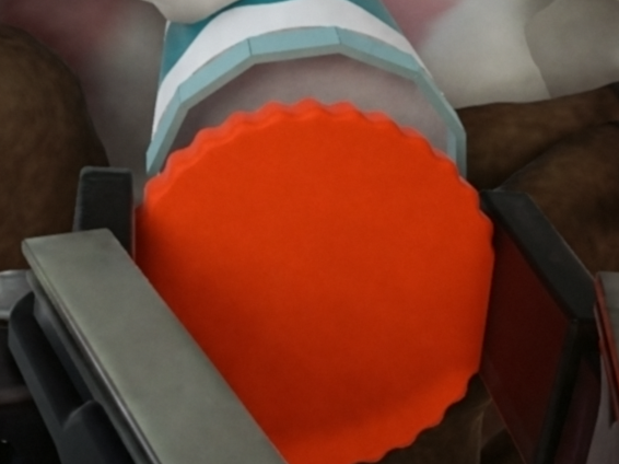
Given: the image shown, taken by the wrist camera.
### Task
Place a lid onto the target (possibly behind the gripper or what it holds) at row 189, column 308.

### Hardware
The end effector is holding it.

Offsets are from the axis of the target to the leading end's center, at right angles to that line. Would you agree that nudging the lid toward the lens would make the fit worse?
No
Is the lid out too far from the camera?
Yes
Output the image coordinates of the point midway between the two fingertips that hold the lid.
[298, 233]
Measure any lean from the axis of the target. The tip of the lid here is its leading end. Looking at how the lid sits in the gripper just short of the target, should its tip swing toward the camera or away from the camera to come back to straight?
Its tip should swing 16.3° toward the camera.
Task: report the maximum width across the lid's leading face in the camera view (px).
376 px
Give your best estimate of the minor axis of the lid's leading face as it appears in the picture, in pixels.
350 px
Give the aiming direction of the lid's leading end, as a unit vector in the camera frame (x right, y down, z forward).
[-0.04, -0.23, 0.97]
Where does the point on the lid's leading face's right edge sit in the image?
[485, 237]
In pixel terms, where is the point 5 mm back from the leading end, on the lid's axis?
[308, 293]
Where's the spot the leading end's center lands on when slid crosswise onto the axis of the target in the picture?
[317, 227]
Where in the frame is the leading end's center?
[302, 280]
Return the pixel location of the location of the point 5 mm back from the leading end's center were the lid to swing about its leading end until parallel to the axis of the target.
[306, 302]
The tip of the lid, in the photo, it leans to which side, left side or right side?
left
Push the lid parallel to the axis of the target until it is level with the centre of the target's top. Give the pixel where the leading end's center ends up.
[294, 240]
